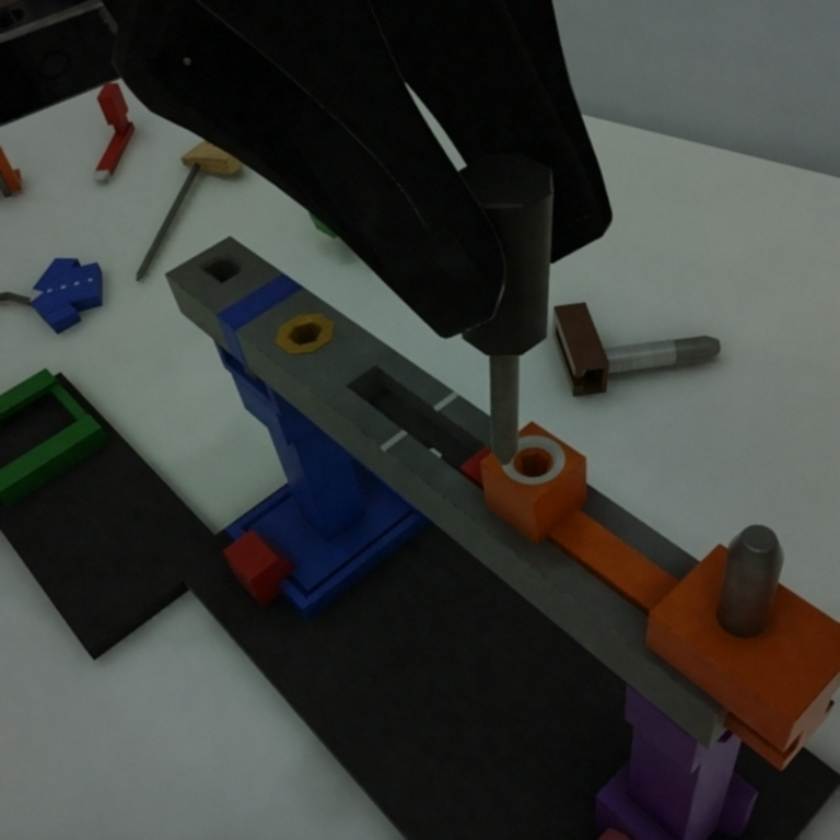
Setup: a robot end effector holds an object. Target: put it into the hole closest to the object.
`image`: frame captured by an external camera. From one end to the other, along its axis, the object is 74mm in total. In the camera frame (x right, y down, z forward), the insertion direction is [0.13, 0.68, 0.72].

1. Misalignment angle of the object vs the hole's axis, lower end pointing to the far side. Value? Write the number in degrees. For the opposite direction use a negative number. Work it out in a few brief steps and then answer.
Lower end at (504, 462)
50 mm back along its center line: (504, 290)
If it were straight, that would be at (486, 288)
The difference has a component of 2.8 px to the near side
At about 3.46 px/mm, that's 2.8 / 3.46 = 0.8 mm
Its upper end leans asin(0.8 / 50) = 1° that way, so its lower end points to the far side
So: 1
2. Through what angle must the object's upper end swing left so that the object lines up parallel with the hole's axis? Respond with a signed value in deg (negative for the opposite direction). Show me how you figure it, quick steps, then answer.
Lower end at (504, 462)
50 mm back along its center line: (504, 290)
If it were straight, that would be at (486, 288)
The difference has a component of 17.5 px right
At about 5.45 px/mm, that's 17.5 / 5.45 = 3.2 mm
Its upper end leans asin(3.2 / 50) = 4° that way, so its lower end points left
So: 4
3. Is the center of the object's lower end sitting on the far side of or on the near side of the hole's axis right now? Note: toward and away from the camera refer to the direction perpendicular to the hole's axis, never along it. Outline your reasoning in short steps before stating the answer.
Lower end at (504, 462), hole at (532, 459)
Gap along the axis ≈ 9.4 mm
Pushed straight in, it lands at (507, 488)
Its miss has a component of 26.9 px to the near side
Scale that way ≈ 3.31 px/mm
Offset = 26.9 / 3.31 = 8.1 mm
So: Near side
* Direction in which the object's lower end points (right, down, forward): [0.07, 0.67, 0.74]
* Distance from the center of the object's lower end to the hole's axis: 10.4 mm
